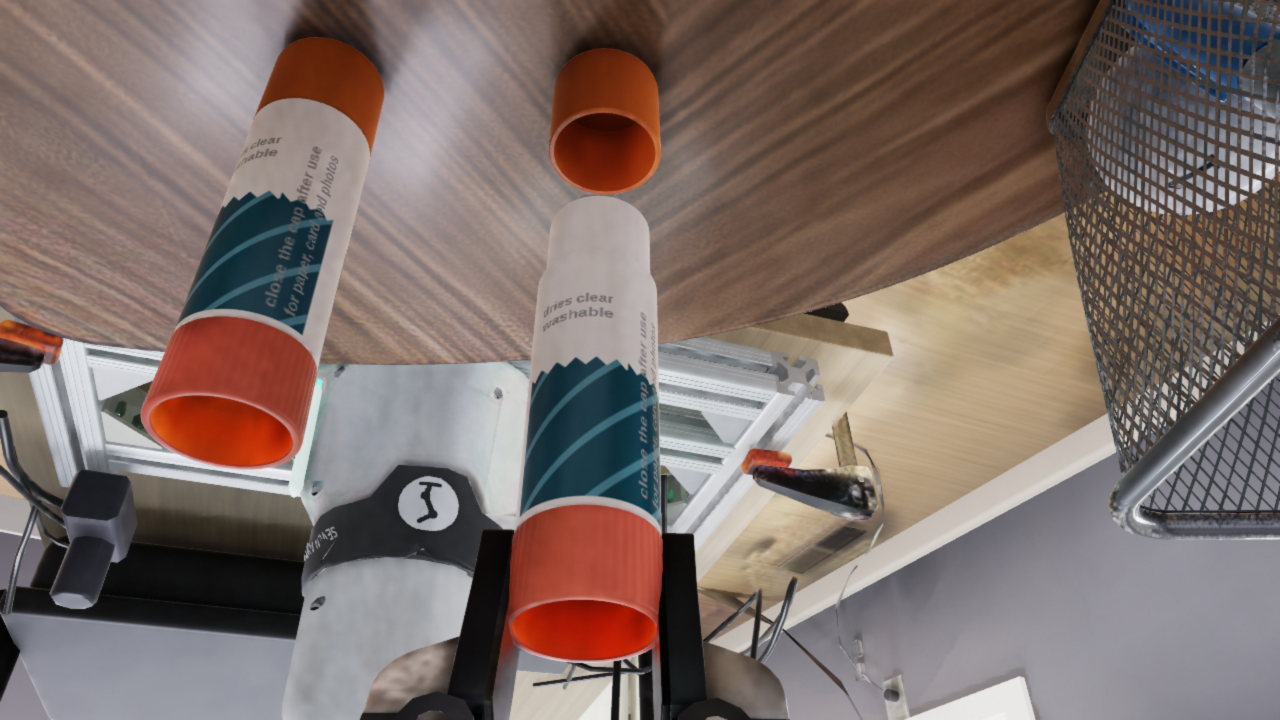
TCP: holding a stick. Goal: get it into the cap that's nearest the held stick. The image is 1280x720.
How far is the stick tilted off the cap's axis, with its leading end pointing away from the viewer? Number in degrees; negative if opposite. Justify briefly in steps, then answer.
Leading end at (600, 223)
50 mm back along its center line: (593, 388)
If it were straight, that would be at (595, 397)
The difference has a component of 8.9 px toward the viewer
At about 2.77 px/mm, that's 8.9 / 2.77 = 3.2 mm
Its rear end leans asin(3.2 / 50) = 4° that way, so its leading end points away from the viewer
So: 4
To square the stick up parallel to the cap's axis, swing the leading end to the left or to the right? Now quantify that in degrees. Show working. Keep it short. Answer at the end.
Leading end at (600, 223)
50 mm back along its center line: (593, 388)
If it were straight, that would be at (595, 397)
The difference has a component of 2.4 px to the left
At about 4.91 px/mm, that's 2.4 / 4.91 = 0.5 mm
Its rear end leans asin(0.5 / 50) = 1° that way, so its leading end points to the right
So: left, 1°
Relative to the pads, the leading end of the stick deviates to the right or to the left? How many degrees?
0°
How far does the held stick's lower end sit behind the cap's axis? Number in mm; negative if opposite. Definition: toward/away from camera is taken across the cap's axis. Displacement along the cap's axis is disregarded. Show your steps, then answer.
Leading end at (600, 223), cap at (604, 153)
Gap along the axis ≈ 11.2 mm
Pushed straight in, it lands at (601, 190)
Its miss has a component of 36.8 px away from the viewer
Scale that way ≈ 3.16 px/mm
Offset = 36.8 / 3.16 = 11.6 mm
So: 11.6
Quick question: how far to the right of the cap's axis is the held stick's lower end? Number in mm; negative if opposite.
-0.7
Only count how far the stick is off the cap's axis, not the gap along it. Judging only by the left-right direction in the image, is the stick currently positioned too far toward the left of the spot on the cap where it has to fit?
Yes
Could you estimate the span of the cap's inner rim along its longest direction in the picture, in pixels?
102 px
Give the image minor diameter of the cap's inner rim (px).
78 px
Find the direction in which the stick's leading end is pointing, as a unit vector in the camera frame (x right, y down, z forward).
[0.00, -0.77, 0.64]
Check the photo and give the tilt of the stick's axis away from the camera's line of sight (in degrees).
41°
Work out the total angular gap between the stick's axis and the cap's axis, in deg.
4°
